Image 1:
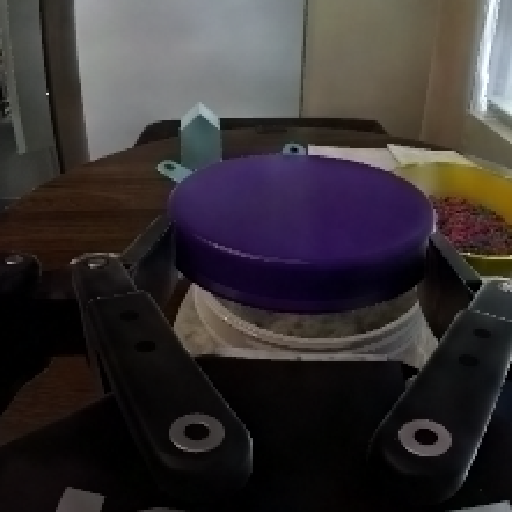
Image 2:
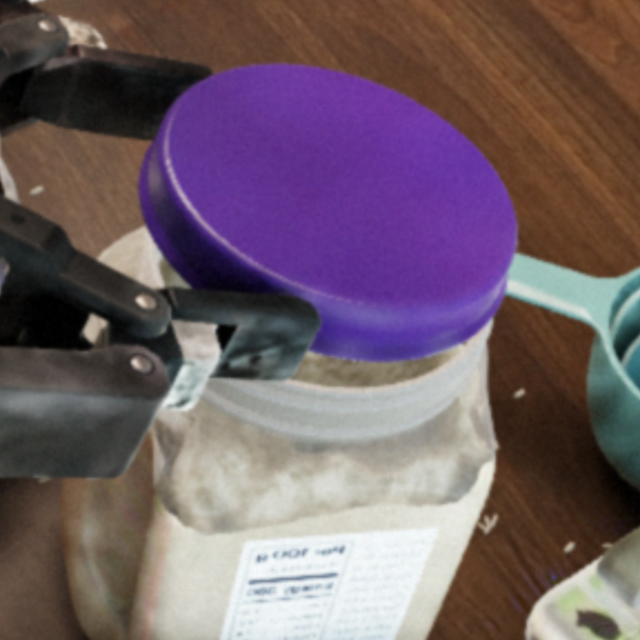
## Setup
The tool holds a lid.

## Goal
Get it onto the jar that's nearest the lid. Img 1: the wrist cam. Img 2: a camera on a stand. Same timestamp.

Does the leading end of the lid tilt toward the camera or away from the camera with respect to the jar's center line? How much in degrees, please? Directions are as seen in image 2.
Toward, 2.8°
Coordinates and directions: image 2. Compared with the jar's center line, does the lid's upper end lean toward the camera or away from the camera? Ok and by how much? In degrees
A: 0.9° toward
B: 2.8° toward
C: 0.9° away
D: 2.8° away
D
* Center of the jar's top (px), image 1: [315, 252]
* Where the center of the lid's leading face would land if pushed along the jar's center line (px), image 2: [321, 246]
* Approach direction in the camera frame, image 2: [-0.24, 0.64, 0.73]
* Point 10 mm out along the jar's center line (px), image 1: [317, 229]
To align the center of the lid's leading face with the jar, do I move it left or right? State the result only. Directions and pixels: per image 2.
Right
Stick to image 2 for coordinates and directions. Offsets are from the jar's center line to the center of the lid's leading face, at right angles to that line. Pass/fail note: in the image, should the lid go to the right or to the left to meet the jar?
To the right
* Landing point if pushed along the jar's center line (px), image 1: [299, 249]
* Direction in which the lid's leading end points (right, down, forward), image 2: [-0.32, 0.65, 0.69]
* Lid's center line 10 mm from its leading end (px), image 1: [302, 205]
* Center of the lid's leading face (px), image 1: [300, 231]
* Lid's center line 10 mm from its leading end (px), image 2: [339, 193]
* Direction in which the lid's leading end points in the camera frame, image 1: [-0.06, 0.94, 0.33]
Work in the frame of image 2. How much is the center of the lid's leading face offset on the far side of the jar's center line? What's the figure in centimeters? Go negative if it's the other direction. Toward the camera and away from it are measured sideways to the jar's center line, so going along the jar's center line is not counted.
0.55
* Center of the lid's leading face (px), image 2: [327, 223]
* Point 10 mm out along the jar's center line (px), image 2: [332, 233]
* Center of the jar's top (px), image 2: [325, 262]
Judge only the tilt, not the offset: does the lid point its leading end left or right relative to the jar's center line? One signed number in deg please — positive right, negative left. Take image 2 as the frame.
-4.7
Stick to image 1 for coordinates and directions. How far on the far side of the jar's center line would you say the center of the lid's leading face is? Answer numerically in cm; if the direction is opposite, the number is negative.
0.09
